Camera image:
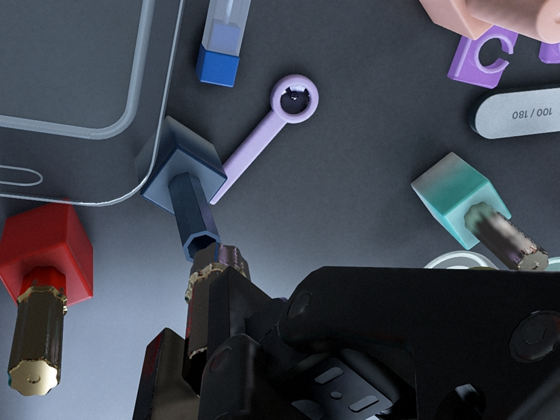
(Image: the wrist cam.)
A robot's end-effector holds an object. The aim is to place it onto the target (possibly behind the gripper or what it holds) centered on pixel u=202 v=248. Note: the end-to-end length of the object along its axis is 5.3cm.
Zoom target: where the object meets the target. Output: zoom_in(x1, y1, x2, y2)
zoom_in(130, 160, 300, 330)
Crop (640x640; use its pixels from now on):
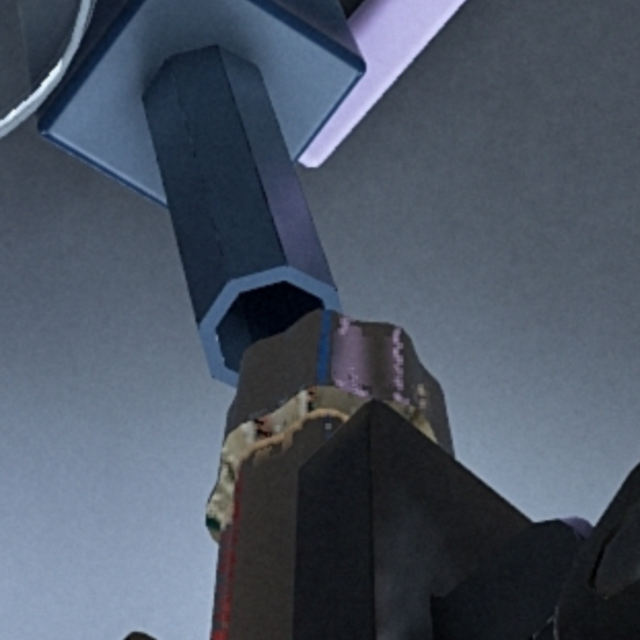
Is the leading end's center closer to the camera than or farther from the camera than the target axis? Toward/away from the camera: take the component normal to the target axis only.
closer
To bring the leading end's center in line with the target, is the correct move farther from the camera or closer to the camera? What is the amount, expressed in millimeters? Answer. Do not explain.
farther, 7.6 mm
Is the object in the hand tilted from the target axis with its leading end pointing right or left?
right
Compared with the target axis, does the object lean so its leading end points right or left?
right
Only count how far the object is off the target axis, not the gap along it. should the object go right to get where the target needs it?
no
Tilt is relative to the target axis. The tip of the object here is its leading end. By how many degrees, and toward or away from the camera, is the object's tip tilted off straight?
8.6 degrees, away from the camera.
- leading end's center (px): (335,409)
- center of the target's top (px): (273,333)
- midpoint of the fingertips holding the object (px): (339,635)
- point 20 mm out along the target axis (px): (309,454)
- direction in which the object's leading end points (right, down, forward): [-0.09, -0.34, 0.94]
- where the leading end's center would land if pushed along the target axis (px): (284,250)
